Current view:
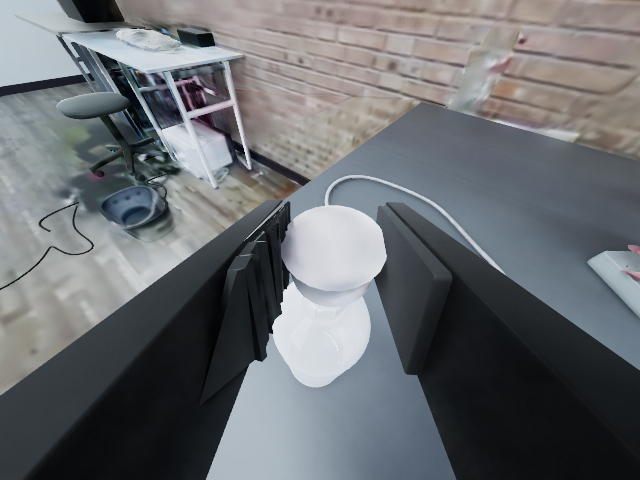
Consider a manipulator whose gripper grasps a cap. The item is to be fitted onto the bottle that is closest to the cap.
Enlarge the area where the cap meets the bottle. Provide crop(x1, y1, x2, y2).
crop(270, 210, 420, 360)
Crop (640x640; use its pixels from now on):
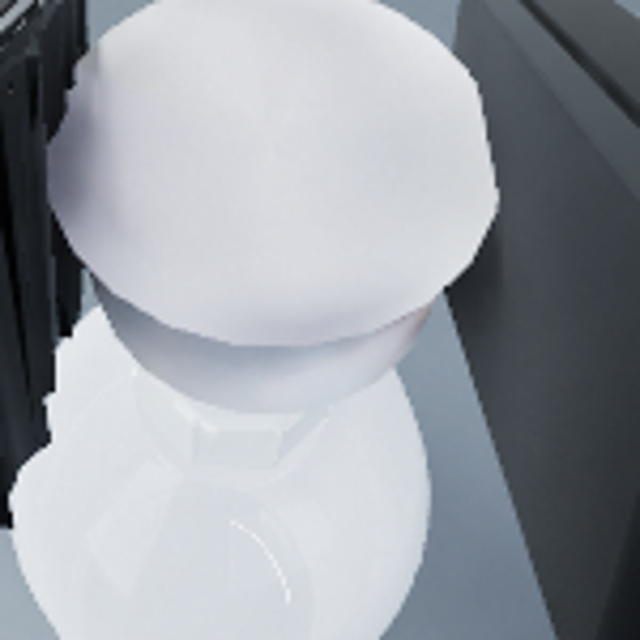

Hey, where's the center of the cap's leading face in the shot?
(263, 244)

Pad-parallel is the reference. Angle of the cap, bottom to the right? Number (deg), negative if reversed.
0

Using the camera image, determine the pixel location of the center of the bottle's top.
(241, 329)

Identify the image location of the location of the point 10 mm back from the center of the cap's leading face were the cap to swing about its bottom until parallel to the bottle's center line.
(274, 182)

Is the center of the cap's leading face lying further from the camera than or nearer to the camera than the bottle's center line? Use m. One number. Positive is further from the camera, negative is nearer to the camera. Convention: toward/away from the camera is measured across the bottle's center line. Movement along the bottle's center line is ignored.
-0.0054

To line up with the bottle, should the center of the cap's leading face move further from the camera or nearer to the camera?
Further

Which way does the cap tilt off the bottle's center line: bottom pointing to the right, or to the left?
Right

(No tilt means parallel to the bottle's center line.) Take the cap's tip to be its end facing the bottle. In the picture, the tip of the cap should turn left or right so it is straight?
left

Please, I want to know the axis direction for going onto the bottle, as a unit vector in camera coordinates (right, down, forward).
[-0.04, 0.62, 0.78]

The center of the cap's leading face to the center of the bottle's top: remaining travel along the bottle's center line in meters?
0.0295 m

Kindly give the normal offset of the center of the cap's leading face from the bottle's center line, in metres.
0.0055
